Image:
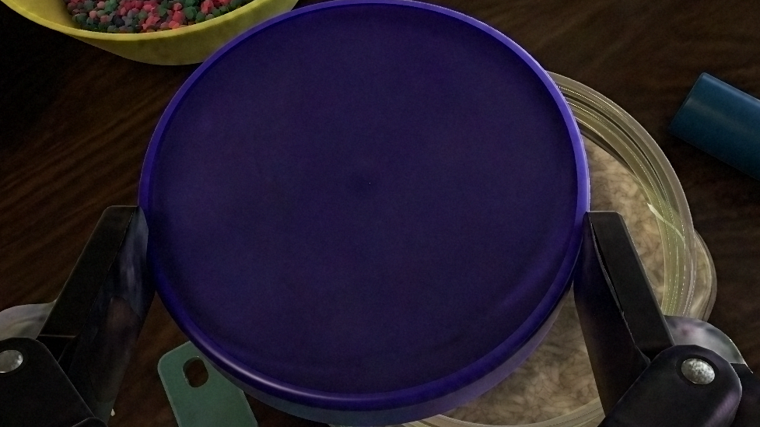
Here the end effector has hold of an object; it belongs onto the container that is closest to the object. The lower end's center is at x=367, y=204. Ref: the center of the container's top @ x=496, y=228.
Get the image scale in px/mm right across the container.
4.5
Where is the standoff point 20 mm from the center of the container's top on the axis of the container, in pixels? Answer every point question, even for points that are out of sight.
x=506, y=192
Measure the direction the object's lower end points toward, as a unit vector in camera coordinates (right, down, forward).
[0.07, 0.47, 0.88]
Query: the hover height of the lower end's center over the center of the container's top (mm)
4
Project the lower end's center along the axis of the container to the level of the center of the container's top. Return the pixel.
x=367, y=212
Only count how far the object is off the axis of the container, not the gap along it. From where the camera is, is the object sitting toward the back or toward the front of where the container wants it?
back
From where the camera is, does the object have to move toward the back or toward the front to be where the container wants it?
front
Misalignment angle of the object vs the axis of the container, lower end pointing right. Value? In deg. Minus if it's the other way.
+2
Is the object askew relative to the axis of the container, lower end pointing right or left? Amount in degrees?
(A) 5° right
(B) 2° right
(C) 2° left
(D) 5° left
B
